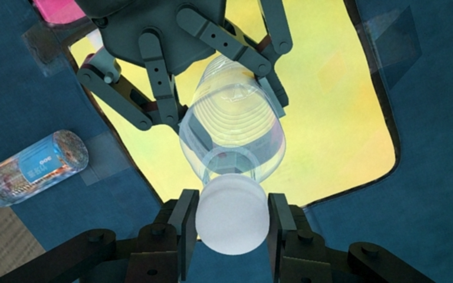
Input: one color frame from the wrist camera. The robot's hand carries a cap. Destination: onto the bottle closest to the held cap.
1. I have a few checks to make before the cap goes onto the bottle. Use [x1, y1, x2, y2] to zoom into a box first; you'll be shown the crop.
[150, 153, 280, 283]
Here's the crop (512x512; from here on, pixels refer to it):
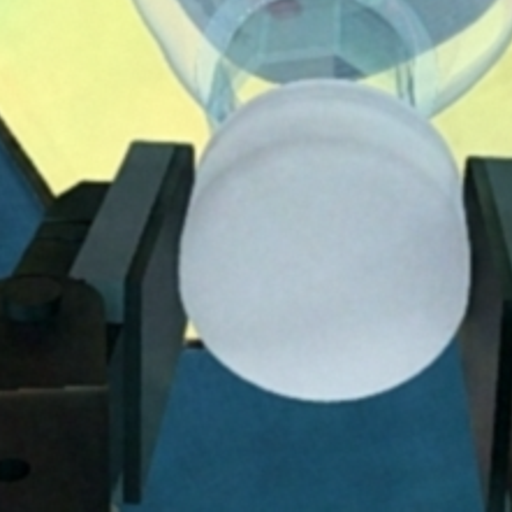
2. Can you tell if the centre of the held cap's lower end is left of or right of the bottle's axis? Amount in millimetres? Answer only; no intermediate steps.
right, 2 mm
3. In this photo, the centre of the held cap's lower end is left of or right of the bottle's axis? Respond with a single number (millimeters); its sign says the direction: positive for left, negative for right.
-2
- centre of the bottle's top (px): [313, 139]
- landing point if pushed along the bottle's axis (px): [329, 170]
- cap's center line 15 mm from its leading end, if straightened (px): [323, 280]
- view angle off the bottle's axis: 31°
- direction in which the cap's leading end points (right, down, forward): [0.04, -0.33, 0.94]
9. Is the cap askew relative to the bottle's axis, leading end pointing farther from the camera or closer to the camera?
farther
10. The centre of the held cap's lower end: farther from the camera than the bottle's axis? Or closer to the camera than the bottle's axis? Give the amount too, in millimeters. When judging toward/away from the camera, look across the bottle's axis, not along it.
farther, 4 mm
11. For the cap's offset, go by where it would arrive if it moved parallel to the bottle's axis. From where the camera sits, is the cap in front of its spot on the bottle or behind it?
behind
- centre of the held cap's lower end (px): [327, 202]
